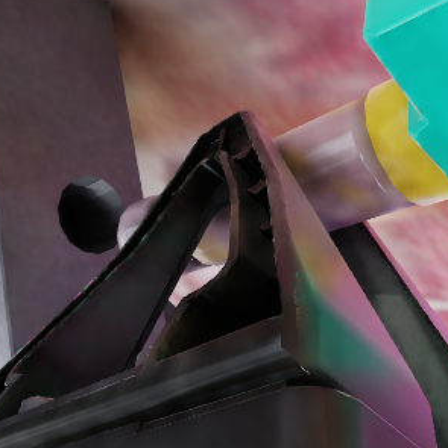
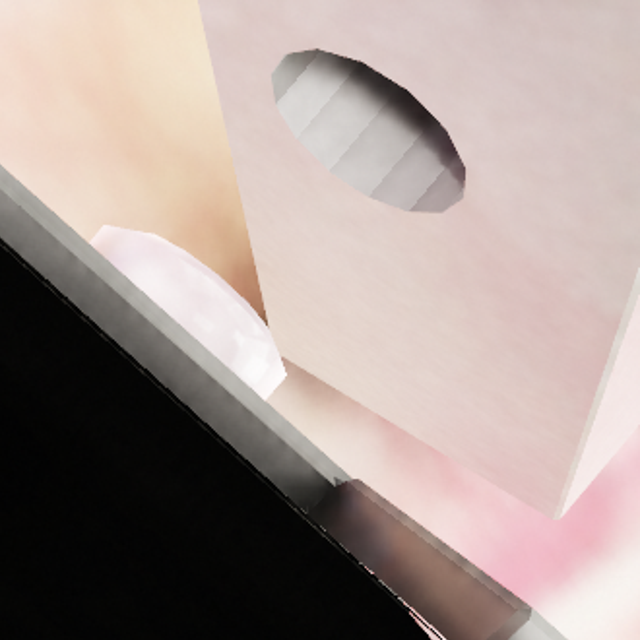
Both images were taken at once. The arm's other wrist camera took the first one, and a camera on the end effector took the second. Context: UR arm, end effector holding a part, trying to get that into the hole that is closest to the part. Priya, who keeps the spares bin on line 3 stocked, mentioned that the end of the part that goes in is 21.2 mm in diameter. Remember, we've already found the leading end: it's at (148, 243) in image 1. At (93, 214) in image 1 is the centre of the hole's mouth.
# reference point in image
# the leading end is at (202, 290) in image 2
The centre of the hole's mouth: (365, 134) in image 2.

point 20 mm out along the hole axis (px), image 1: (135, 197)
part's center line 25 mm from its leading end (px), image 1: (220, 215)
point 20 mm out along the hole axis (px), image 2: (235, 290)
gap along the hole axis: 25.9 mm
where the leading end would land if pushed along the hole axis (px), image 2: (390, 64)
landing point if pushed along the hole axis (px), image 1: (90, 260)
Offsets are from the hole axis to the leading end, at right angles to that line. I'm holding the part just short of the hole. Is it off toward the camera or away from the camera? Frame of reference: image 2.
It's off toward the camera.
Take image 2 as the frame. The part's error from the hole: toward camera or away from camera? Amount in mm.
Toward camera, 12.9 mm.
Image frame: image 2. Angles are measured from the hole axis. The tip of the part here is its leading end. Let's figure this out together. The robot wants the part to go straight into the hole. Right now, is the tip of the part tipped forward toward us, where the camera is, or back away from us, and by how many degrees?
Forward toward us, 4 degrees.
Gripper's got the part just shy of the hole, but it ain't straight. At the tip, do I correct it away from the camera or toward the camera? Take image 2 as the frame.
Away
